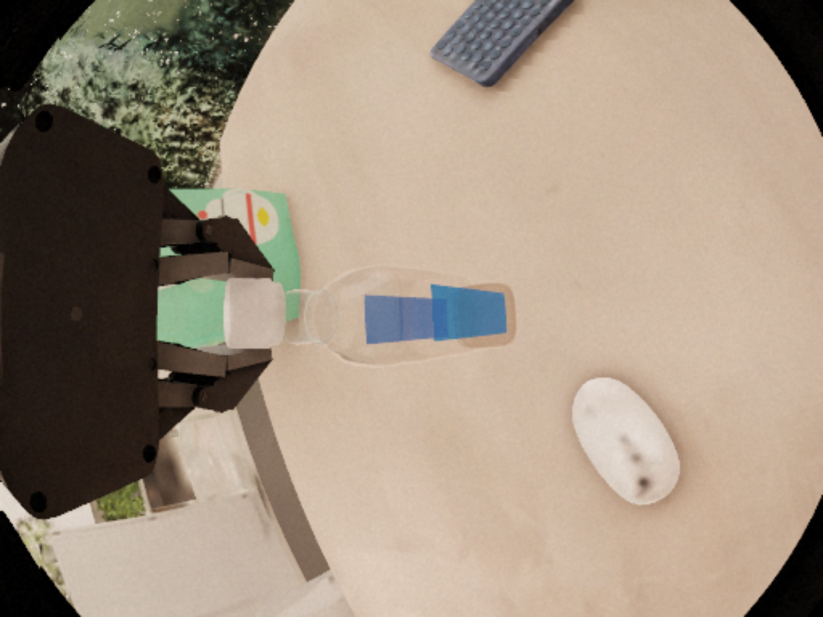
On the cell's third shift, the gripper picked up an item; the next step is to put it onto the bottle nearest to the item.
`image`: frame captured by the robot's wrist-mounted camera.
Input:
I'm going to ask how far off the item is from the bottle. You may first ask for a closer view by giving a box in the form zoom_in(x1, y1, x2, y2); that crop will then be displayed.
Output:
zoom_in(150, 270, 320, 440)
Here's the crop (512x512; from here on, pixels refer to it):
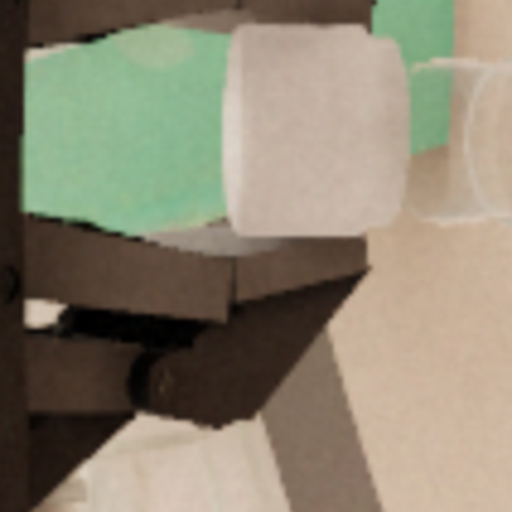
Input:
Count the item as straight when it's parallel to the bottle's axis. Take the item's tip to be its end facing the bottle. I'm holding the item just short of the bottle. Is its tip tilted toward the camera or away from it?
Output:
Toward the camera.
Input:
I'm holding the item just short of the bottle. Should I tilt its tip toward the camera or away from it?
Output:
Away from the camera.
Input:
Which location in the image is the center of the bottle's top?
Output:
x=432, y=141
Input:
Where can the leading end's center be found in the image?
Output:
x=385, y=131
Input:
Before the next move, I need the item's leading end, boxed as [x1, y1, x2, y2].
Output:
[365, 37, 410, 224]
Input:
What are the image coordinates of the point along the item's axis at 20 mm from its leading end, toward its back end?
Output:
x=260, y=129
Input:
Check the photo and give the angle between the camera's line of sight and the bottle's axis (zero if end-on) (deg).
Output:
59 degrees
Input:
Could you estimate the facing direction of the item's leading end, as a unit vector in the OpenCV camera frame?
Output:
[0.81, 0.02, 0.59]
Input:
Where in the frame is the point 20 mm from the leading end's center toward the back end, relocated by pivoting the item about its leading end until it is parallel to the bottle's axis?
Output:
x=268, y=130
